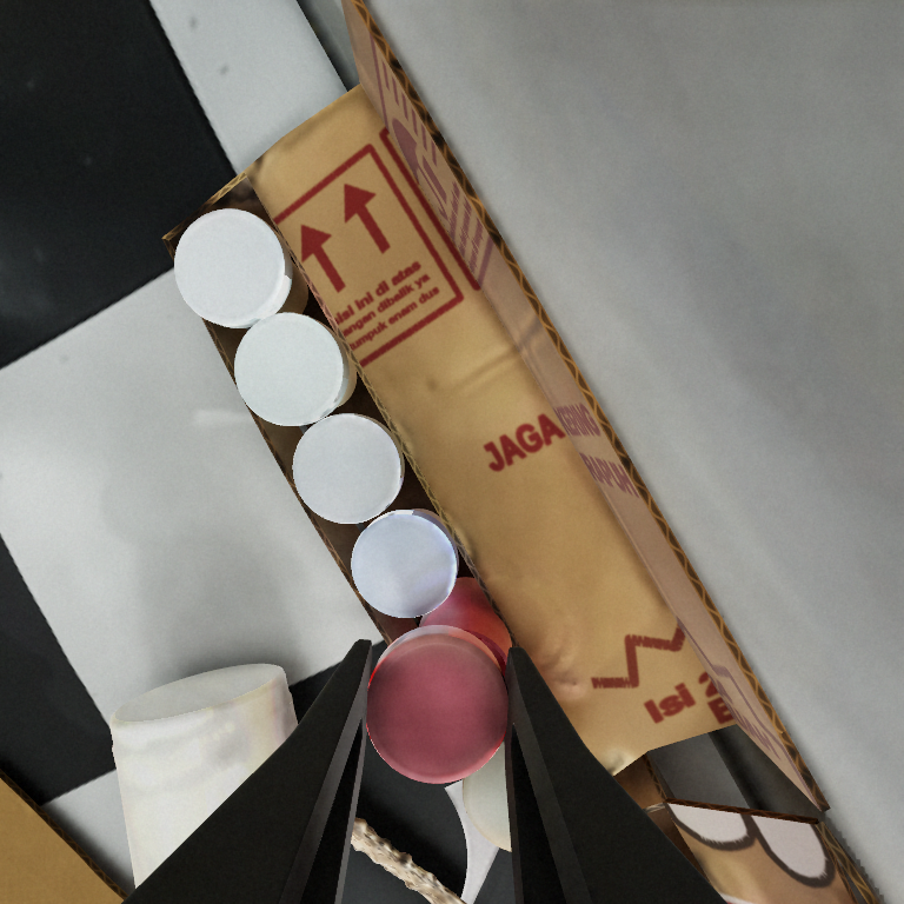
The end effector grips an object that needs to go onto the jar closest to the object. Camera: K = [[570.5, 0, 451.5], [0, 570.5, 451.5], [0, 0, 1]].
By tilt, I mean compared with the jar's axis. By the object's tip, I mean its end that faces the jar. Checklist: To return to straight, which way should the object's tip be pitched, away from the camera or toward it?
The tip should be pitched 9° toward the camera.
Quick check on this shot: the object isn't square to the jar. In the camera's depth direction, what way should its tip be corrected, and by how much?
Toward the camera, 9°
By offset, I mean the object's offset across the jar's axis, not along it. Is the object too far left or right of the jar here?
left
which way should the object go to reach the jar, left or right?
right
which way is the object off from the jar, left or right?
left
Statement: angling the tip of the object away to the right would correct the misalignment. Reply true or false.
true
